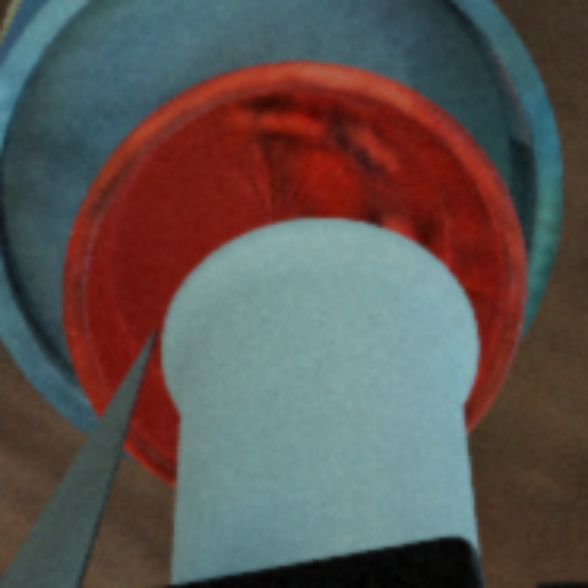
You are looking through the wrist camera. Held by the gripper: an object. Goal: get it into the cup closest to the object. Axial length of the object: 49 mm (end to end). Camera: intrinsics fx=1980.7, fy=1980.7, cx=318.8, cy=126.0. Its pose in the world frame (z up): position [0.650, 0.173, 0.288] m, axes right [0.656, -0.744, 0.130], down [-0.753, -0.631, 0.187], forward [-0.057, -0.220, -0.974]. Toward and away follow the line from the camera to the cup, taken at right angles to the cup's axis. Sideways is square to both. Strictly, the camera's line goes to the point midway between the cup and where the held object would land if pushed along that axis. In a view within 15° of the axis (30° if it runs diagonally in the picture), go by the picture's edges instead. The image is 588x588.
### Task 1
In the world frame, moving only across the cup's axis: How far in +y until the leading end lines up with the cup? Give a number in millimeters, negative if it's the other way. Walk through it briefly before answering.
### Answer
Move right ≈ 0.1 mm, along [0.90, -0.43, 0.00]
Move away from the camera ≈ 0.0 mm, along [-0.43, -0.90, 0.00]
y: 0.1 × -0.43 + 0.0 × -0.9 = 0.0 mm
Final answer: 0.0
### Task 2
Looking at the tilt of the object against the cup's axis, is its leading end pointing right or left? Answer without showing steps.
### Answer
right
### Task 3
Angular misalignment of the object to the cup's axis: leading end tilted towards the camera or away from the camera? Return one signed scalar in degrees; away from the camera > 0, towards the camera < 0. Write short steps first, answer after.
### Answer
Leading end at (319, 344)
20 mm back along its center line: (323, 491)
If it were straight, that would be at (351, 415)
The difference has a component of 65.1 px away from the camera
At about 11.23 px/mm, that's 65.1 / 11.23 = 5.8 mm
Its tail end leans asin(5.8 / 20) = 17° that way, so its leading end points towards the camera
Final answer: -17
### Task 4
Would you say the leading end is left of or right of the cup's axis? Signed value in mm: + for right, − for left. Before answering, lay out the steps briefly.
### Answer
Leading end at (319, 344), cup at (299, 296)
Gap along the axis ≈ 16.3 mm
Pushed straight in, it lands at (298, 297)
Its miss has a component of 0.7 px left
Scale that way ≈ 9.92 px/mm
Offset = 0.7 / 9.92 = 0.1 mm
Final answer: -0.1
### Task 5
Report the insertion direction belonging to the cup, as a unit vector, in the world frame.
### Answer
[0.00, 0.00, -1.00]
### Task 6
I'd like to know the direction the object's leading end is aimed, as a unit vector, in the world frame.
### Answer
[0.34, 0.16, -0.93]
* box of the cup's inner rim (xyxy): [87, 87, 507, 497]
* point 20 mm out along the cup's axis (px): (325, 356)
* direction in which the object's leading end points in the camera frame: [-0.02, -0.53, 0.85]
